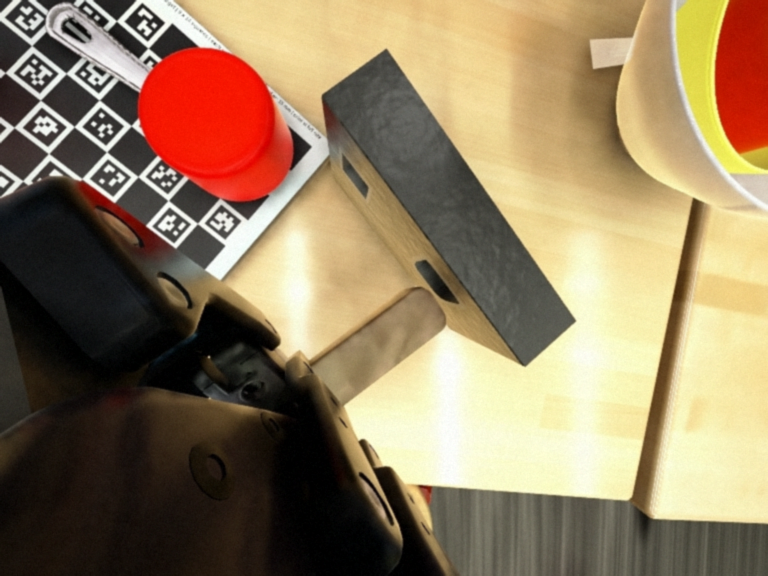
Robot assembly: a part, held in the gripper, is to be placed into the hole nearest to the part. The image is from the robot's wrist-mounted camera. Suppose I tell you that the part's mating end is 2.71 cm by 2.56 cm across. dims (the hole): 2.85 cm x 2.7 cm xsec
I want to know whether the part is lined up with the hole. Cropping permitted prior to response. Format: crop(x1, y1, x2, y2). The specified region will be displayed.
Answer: crop(290, 230, 500, 440)
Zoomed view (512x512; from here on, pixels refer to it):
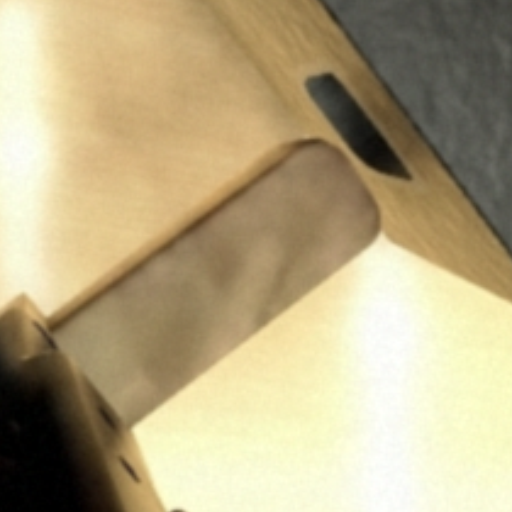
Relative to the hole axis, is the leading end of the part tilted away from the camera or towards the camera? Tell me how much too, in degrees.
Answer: Away, 14°
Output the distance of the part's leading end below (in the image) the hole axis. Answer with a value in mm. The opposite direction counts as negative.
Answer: 5.6
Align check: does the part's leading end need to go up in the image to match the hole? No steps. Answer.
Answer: Yes
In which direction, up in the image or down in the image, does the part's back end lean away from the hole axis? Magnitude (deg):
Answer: Up, 1°
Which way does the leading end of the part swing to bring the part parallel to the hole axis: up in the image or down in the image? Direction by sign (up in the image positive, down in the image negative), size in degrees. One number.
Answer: 1
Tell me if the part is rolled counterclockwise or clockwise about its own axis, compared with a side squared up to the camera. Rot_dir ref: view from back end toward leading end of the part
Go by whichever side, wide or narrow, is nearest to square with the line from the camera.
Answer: Clockwise
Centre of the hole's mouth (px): (351, 126)
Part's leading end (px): (333, 175)
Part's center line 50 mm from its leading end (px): (150, 327)
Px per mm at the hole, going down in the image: 4.8
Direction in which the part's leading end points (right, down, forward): [0.76, -0.57, 0.31]
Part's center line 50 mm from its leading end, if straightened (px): (153, 325)
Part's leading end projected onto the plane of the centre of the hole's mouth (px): (364, 150)
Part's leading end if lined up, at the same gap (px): (320, 152)
